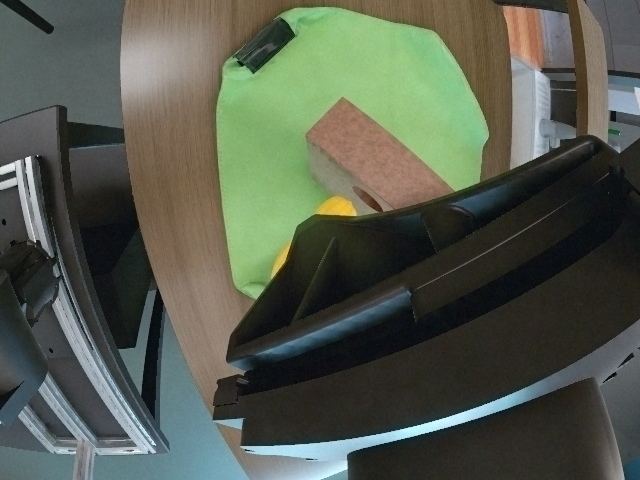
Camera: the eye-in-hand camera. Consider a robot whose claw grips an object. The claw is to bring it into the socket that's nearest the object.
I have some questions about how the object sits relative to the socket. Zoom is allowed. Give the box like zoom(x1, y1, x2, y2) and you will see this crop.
zoom(310, 120, 410, 220)
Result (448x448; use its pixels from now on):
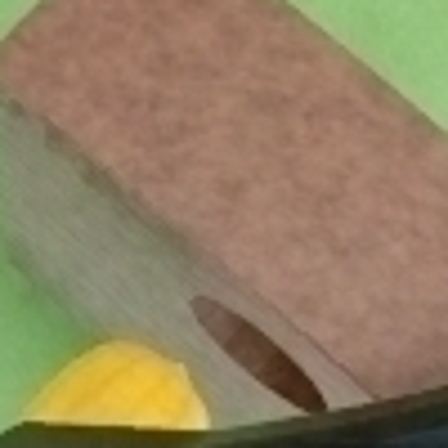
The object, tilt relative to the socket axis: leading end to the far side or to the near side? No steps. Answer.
Near side
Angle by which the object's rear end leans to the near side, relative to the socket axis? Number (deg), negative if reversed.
-4
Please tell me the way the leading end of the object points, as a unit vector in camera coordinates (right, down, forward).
[0.69, -0.72, -0.06]
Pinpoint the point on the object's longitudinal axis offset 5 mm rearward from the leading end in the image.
(150, 396)
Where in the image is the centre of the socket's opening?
(257, 356)
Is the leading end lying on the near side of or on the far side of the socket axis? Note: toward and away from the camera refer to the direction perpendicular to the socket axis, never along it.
Near side
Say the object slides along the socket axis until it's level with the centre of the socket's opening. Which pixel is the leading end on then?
(233, 303)
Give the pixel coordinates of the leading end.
(181, 363)
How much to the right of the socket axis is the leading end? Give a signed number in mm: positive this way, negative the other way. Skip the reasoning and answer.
-6
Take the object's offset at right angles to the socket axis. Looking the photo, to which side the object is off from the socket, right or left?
Left
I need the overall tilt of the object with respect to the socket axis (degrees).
5°
